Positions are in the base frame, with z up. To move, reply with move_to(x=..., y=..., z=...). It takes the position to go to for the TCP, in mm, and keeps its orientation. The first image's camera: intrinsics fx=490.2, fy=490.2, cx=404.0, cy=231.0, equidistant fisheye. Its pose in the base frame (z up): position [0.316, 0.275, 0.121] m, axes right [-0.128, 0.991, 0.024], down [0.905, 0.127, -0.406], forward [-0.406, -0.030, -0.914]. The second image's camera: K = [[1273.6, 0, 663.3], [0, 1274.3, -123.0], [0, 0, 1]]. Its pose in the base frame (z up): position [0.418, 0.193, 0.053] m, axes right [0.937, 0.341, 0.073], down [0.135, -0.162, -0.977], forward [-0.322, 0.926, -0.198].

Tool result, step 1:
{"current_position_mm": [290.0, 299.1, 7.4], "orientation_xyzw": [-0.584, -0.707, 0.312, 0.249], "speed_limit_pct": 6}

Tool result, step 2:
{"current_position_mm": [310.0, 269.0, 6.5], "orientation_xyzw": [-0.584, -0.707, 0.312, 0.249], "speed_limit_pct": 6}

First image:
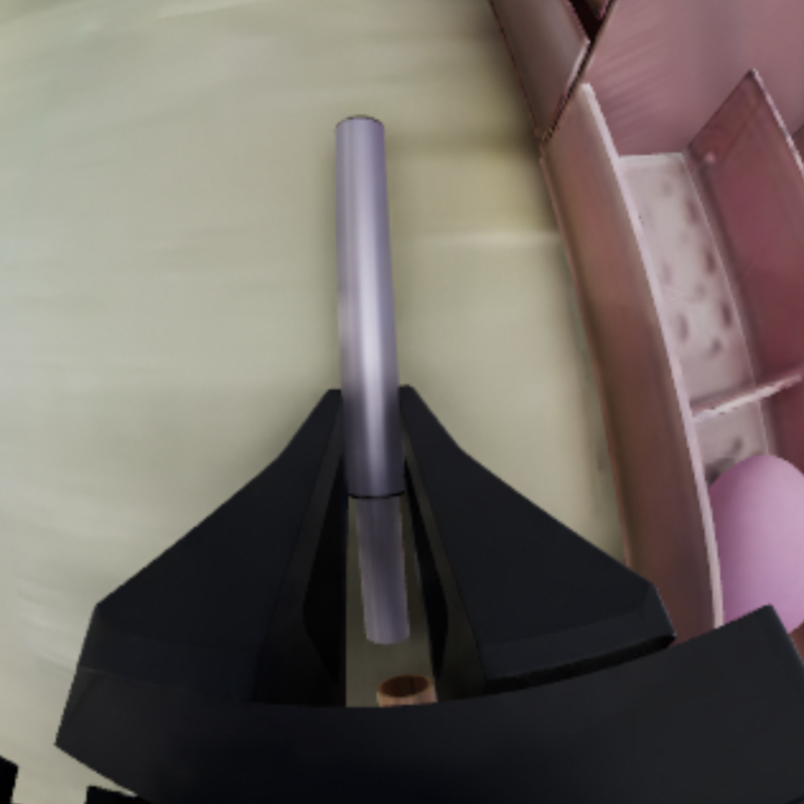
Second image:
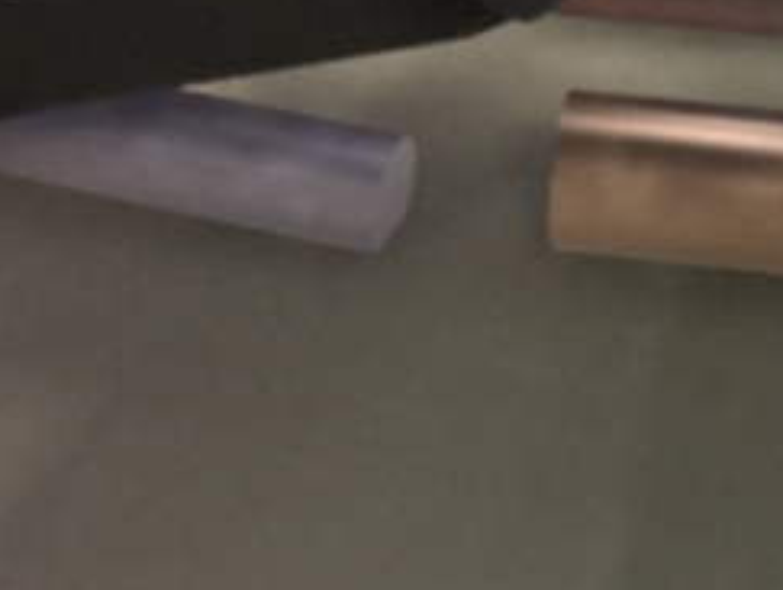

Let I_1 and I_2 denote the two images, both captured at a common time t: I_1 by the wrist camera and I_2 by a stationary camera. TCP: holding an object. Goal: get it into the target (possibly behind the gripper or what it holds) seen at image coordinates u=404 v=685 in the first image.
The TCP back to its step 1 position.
move_to(x=290.0, y=299.1, z=7.4)
